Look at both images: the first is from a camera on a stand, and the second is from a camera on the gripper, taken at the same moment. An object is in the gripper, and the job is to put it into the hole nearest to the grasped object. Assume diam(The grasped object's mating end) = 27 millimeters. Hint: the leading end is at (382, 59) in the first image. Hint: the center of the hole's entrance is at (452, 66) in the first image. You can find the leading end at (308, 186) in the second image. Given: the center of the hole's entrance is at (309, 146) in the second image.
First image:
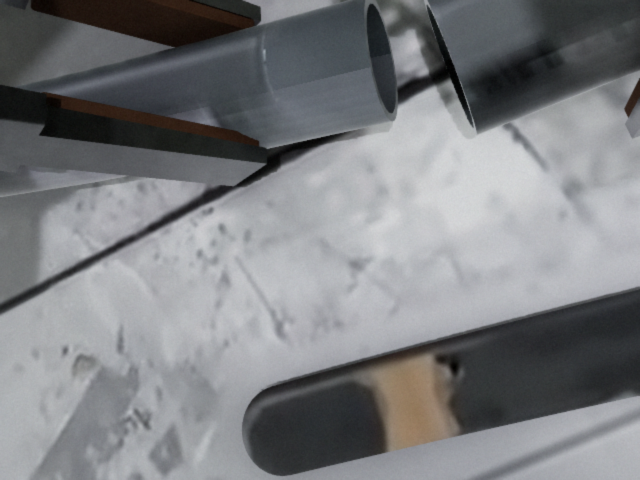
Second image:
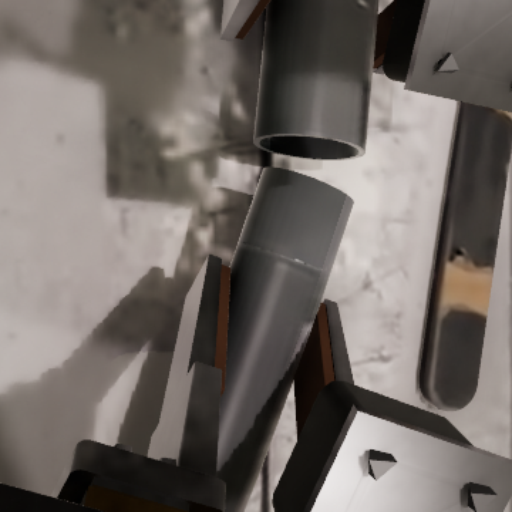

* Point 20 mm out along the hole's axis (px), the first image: (369, 101)
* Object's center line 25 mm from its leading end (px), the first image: (275, 82)
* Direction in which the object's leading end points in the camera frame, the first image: [0.94, -0.13, -0.31]
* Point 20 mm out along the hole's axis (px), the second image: (302, 214)
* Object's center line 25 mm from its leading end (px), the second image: (277, 270)
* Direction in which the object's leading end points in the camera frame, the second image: [0.35, -0.93, 0.09]
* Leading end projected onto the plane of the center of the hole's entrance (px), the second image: (313, 138)
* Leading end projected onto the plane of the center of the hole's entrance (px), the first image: (441, 32)
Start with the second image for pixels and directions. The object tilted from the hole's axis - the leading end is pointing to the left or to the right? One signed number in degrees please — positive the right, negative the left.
14.3
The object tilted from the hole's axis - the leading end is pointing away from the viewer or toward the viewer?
Away
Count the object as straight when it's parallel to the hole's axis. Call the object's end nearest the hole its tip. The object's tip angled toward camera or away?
away
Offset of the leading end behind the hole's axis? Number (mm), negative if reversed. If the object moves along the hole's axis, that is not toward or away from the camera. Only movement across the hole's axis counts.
-11
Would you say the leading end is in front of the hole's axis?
Yes
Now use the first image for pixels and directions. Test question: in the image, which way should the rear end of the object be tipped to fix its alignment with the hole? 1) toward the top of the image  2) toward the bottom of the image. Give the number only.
2
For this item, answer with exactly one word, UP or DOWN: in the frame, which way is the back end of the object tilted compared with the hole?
UP
